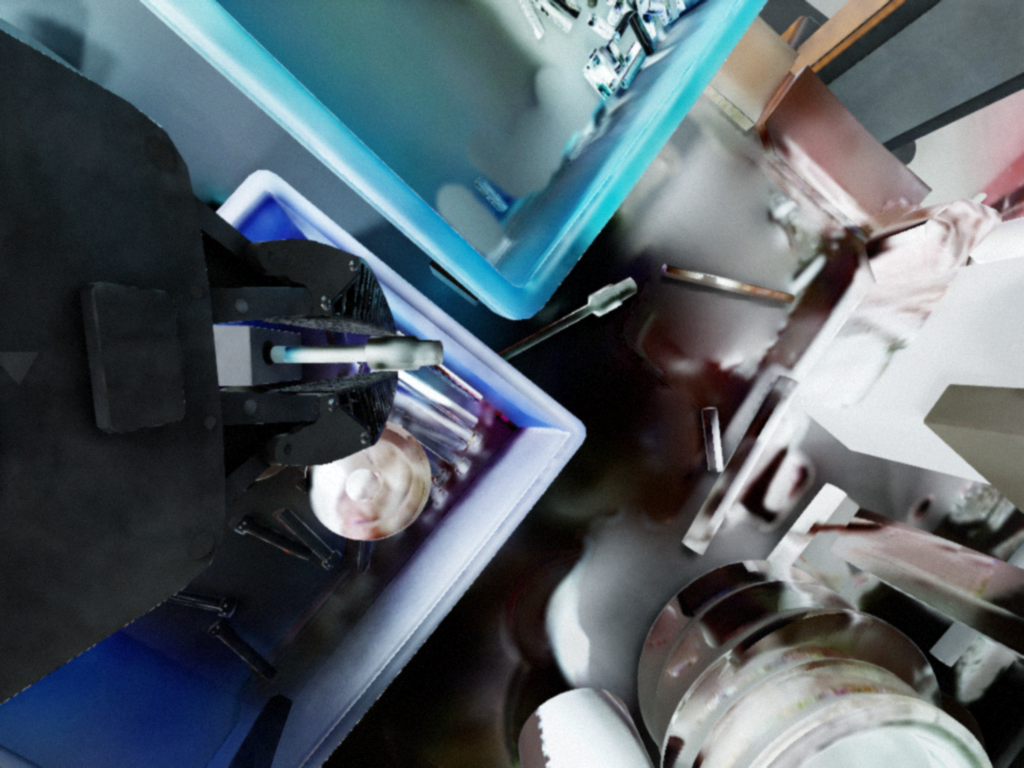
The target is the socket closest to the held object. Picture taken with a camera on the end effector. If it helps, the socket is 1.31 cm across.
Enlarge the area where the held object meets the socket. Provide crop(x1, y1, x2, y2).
crop(250, 310, 350, 410)
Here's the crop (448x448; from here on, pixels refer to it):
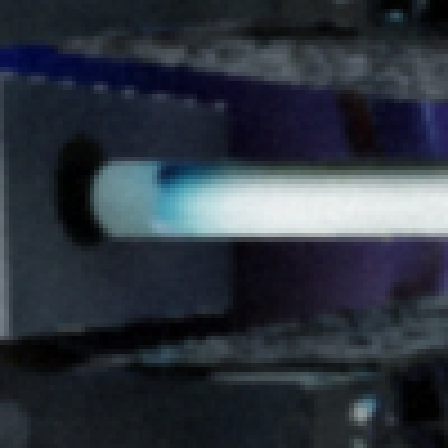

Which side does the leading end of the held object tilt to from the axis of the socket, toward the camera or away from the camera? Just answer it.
away

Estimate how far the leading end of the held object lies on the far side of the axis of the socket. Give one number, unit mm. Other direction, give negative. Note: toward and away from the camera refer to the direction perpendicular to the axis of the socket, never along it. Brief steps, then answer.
Leading end at (118, 199), socket at (84, 192)
Gap along the axis ≈ 2.4 mm
Pushed straight in, it lands at (96, 199)
Its miss has a component of 10.9 px away from the camera
Scale that way ≈ 4.37 px/mm
Offset = 10.9 / 4.37 = 2.5 mm
=> 2.5

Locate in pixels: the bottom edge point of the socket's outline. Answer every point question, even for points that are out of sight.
(87, 249)

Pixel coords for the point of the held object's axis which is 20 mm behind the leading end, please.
(282, 197)

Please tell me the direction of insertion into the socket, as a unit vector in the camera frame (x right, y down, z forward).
[-0.99, 0.01, -0.12]

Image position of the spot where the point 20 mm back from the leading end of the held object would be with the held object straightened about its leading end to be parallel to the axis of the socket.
(297, 200)

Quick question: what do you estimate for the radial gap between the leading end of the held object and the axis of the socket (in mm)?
2.7
